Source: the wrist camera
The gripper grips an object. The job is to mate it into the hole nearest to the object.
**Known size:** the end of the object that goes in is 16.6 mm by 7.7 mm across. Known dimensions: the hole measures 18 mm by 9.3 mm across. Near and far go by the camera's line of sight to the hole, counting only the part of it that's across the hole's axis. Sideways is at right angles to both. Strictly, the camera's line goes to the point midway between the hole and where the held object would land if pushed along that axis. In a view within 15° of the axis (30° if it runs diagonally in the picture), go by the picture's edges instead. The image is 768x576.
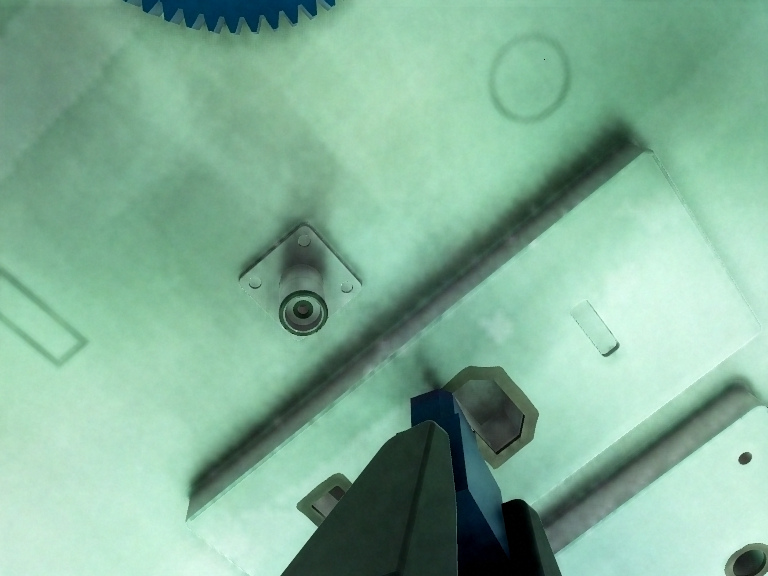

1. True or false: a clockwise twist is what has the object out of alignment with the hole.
True
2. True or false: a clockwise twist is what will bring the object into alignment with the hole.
False
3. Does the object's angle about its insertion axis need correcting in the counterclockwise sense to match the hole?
Yes.
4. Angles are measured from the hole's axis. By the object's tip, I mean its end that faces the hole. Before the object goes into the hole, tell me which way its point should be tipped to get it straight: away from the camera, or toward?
Away
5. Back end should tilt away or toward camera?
toward
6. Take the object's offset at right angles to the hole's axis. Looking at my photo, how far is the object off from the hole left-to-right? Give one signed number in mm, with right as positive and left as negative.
-8.8 mm
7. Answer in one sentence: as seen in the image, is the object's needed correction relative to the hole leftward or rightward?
Its needed correction is rightward.
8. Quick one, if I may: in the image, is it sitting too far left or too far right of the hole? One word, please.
left
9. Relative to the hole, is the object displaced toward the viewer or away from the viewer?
Toward the viewer
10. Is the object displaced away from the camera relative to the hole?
No
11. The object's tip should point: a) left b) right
a
